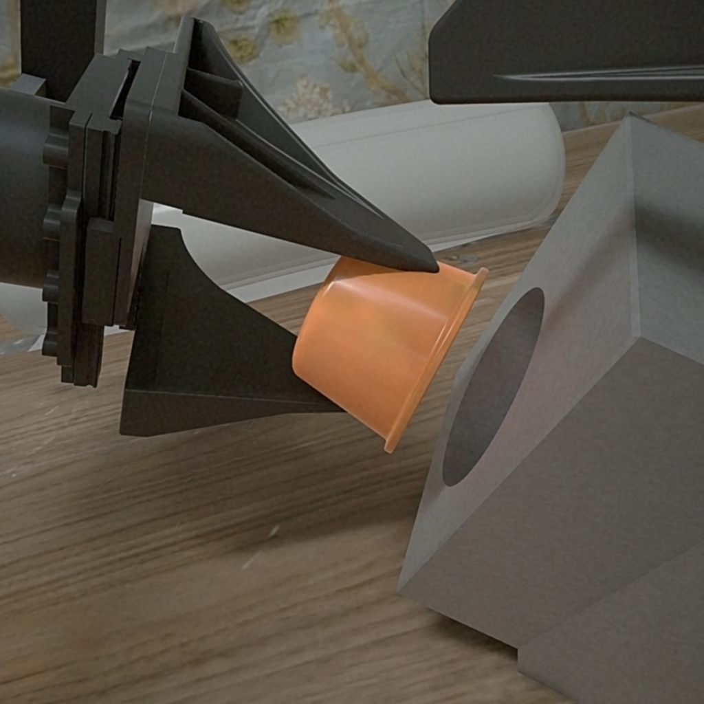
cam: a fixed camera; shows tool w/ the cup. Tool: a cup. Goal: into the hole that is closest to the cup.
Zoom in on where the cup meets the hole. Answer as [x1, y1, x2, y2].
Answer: [280, 240, 600, 560]
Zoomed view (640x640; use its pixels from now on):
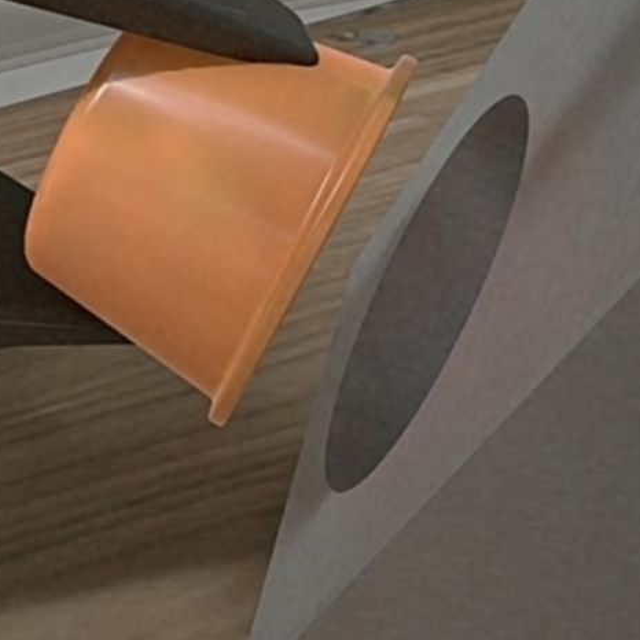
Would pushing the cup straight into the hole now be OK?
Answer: No. Swing the cup's rear end 4° down in the image and 6° towards the camera, pivoting on its leading end. Then slide it straight in.
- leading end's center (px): [319, 245]
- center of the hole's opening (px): [418, 291]
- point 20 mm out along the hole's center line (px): [297, 237]
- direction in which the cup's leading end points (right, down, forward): [0.87, 0.47, -0.12]
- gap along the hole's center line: 16 mm
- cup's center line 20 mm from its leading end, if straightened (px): [199, 191]
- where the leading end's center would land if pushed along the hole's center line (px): [418, 290]
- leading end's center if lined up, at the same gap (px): [319, 246]
